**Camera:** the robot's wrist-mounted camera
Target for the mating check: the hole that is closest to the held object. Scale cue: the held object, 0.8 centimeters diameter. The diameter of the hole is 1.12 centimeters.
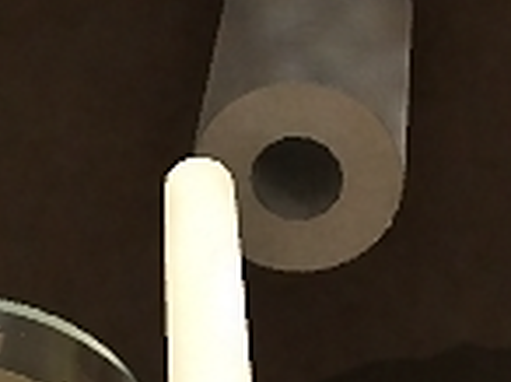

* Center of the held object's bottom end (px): [199, 189]
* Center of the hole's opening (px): [296, 178]
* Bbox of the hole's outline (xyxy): [249, 136, 344, 220]
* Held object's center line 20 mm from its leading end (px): [203, 264]
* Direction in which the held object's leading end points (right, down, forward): [-0.10, -0.26, 0.96]
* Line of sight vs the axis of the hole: 28 degrees
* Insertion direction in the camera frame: [0.02, -0.34, 0.94]
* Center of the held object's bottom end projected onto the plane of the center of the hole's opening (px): [205, 156]
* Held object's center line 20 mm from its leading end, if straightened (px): [181, 278]

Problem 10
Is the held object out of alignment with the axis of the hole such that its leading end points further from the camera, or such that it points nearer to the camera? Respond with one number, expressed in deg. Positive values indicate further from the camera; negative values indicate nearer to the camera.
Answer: 6

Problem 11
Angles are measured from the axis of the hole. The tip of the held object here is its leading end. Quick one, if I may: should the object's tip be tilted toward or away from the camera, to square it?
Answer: Toward

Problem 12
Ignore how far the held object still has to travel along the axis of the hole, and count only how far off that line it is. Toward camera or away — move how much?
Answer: 1.1 mm away from the camera.

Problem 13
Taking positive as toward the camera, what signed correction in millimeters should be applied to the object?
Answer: -1.1 mm
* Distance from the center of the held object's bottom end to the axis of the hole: 0.0111 m
